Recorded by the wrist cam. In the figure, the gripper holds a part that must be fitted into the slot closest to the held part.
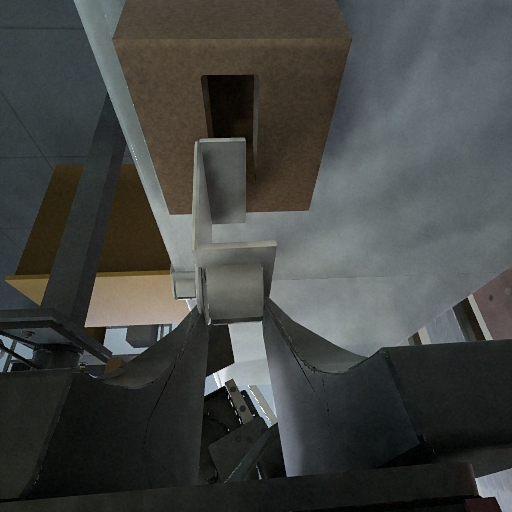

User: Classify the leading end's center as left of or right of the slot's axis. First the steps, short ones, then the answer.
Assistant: Leading end at (223, 185), slot at (232, 137)
Gap along the axis ≈ 12.7 mm
Pushed straight in, it lands at (223, 168)
Its miss has a component of 9.5 px left
Scale that way ≈ 1.91 px/mm
Offset = 9.5 / 1.91 = 5.0 mm
Final answer: Left
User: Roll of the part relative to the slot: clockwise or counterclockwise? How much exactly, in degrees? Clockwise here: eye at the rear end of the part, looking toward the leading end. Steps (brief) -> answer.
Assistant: Across its leading end, its midline runs from (202, 186) to (245, 184)
Matched to the slot, that would run from (202, 186) to (245, 184)
So it's rolled about 0°
Final answer: 0 deg
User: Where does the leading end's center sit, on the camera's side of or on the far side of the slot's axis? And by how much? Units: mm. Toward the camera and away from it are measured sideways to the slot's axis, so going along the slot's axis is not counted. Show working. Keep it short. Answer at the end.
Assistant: Leading end at (223, 185), slot at (232, 137)
Gap along the axis ≈ 12.7 mm
Pushed straight in, it lands at (223, 168)
Its miss has a component of 30.9 px away from the camera
Scale that way ≈ 1.51 px/mm
Offset = 30.9 / 1.51 = 20.5 mm
Final answer: Far side, 20.5 mm
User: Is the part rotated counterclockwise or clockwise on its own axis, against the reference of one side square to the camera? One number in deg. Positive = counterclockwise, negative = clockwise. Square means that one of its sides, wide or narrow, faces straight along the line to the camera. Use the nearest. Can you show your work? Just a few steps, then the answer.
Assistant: Across its leading end, its midline runs from (202, 186) to (245, 184)
Square to the camera, that would run from (202, 185) to (245, 185)
So it's rolled about 2° counterclockwise
Final answer: 2
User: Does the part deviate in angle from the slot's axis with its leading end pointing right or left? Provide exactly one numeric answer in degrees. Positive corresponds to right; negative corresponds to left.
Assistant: -1
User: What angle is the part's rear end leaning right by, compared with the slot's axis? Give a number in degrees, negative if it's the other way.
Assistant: 1
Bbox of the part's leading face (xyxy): [194, 136, 245, 221]
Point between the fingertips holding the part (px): (233, 295)
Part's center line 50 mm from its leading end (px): (226, 267)
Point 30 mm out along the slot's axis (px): (234, 181)
